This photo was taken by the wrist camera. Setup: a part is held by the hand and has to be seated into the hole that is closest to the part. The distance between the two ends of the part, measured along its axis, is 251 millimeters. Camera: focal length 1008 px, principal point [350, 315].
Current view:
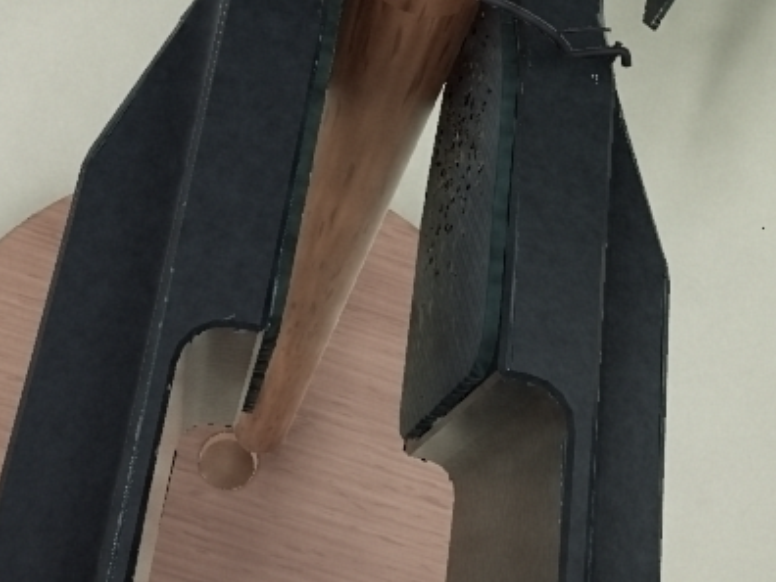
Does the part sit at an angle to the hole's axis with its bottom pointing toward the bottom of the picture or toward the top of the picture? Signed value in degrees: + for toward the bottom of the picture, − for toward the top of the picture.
4

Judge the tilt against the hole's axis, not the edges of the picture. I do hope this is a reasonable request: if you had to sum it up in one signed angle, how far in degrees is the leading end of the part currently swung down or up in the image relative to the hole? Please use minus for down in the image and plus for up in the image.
-4°

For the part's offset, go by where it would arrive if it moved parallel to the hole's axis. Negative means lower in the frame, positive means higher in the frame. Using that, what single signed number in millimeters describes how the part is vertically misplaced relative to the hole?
+7.0 mm

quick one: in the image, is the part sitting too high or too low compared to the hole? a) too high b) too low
a
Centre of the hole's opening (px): [228, 460]
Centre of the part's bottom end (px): [260, 427]
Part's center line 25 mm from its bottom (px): [271, 395]
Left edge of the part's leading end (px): [232, 427]
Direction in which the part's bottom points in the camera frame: [-0.17, 0.36, 0.92]

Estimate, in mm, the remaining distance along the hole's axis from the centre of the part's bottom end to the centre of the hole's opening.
Unclear from nearly end-on: roughly 0 to 18 mm. A side view would help.
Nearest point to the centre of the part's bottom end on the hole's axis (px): [228, 459]
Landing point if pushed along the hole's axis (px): [259, 429]
